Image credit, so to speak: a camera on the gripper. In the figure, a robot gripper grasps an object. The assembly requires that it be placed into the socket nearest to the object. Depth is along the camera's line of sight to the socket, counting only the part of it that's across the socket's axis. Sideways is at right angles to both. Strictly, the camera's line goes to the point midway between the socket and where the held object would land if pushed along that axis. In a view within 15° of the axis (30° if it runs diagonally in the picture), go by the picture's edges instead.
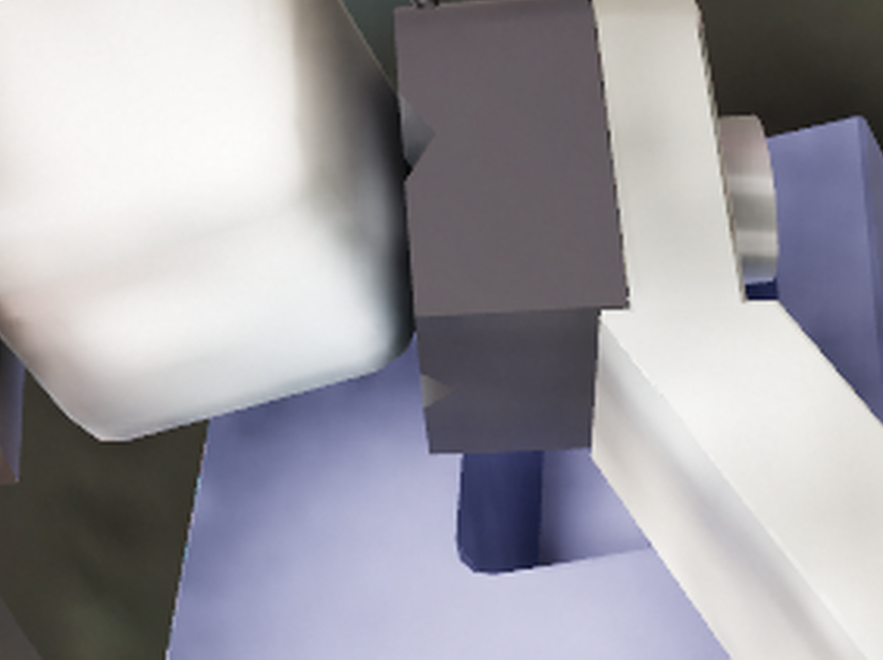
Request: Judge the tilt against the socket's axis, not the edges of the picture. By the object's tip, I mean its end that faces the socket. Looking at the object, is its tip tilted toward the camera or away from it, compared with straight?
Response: away
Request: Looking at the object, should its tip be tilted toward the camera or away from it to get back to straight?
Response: toward
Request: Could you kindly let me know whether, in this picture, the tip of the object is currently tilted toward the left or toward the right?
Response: The tip is tilted toward the left.
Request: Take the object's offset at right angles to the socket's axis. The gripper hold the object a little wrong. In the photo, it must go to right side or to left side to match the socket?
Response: Right side
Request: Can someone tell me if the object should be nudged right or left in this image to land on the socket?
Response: It should be nudged right.
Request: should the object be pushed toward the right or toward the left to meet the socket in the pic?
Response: toward the right
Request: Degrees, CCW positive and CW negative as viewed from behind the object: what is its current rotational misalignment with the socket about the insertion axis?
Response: 7°
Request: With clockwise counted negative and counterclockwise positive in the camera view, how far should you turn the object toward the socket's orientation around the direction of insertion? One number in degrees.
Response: -7°
